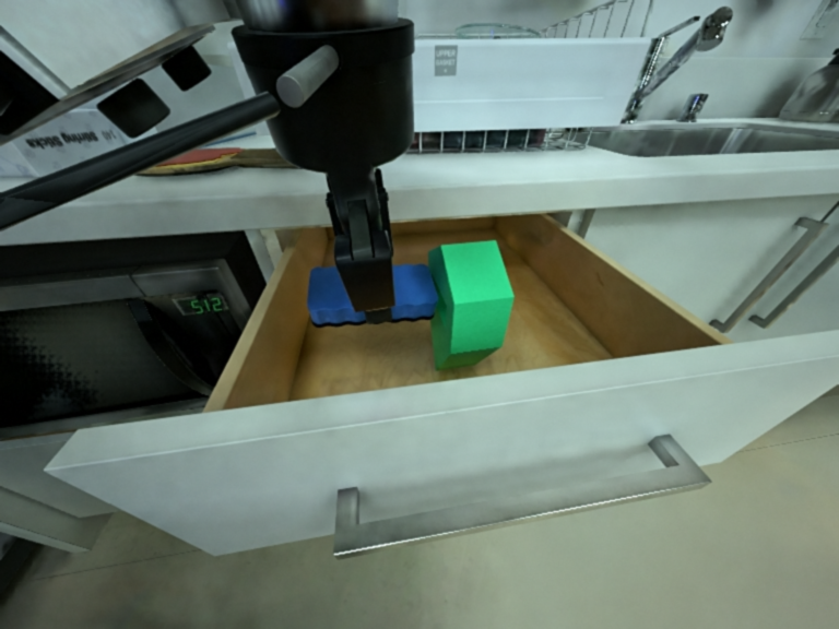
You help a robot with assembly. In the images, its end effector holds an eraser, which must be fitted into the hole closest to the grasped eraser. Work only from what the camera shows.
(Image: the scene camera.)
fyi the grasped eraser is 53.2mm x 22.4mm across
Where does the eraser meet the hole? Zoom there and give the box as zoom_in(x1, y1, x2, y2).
zoom_in(300, 160, 500, 360)
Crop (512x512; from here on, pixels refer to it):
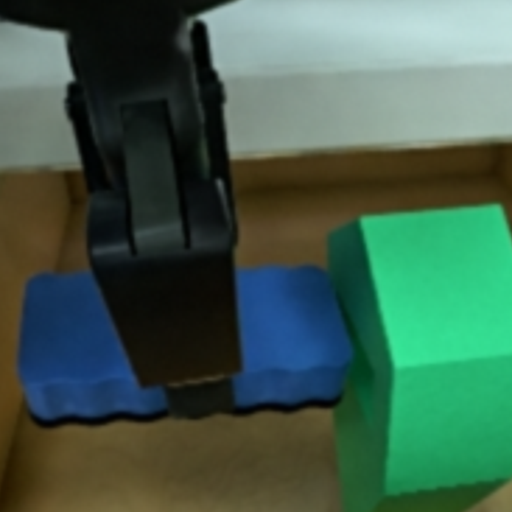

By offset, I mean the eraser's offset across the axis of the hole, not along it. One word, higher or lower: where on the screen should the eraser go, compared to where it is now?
lower

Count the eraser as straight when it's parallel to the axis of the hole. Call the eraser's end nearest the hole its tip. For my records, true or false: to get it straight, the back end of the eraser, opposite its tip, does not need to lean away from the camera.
False

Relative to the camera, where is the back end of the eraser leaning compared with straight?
Toward the camera

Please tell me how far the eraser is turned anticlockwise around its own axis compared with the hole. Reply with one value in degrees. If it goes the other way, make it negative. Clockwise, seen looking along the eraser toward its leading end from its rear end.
-12

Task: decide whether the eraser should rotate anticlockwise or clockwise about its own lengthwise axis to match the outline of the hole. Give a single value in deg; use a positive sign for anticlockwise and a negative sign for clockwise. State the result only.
12

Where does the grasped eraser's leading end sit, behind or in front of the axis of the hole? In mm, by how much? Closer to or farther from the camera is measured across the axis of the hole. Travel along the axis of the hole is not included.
Unclear from this view: probably between 0 mm and 20 mm behind. A closer look or another angle would help.

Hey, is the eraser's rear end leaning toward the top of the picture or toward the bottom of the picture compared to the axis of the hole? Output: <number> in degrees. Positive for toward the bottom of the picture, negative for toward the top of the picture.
-3

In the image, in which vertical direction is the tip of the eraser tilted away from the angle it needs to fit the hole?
Down

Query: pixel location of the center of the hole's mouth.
[352, 354]

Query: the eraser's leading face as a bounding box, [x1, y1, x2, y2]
[320, 269, 356, 400]

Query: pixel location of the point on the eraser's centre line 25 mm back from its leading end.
[269, 336]

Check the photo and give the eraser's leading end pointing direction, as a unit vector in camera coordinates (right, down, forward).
[0.98, -0.07, 0.21]

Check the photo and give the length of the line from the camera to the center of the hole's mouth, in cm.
25.3 cm

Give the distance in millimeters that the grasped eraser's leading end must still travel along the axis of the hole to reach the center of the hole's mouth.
3 mm

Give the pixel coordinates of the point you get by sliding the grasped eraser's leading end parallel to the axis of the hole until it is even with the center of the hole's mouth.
[346, 332]
